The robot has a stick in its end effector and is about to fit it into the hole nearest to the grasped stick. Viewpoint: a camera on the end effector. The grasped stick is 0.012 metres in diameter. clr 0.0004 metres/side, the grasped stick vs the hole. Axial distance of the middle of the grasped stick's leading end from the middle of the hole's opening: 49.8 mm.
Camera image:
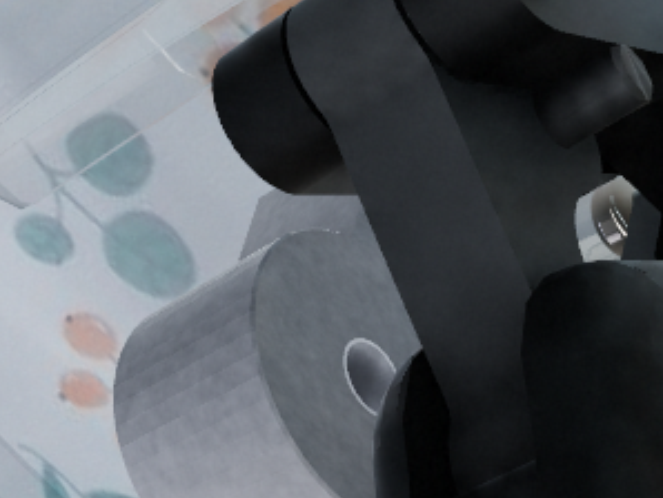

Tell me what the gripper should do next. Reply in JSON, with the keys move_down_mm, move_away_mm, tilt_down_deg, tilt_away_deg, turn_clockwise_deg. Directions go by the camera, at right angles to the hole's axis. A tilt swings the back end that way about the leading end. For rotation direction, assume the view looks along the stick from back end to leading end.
{"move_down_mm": 4.3, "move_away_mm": 0.3, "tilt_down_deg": -2, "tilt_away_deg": 7, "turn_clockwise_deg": 0}
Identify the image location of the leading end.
(610, 224)
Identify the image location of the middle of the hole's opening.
(373, 378)
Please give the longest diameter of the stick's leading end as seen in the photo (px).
81
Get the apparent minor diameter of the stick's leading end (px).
39
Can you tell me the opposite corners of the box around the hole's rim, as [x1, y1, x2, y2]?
[346, 342, 399, 414]
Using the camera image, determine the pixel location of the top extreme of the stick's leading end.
(592, 188)
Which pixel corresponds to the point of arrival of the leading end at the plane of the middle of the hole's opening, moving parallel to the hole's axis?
(360, 355)
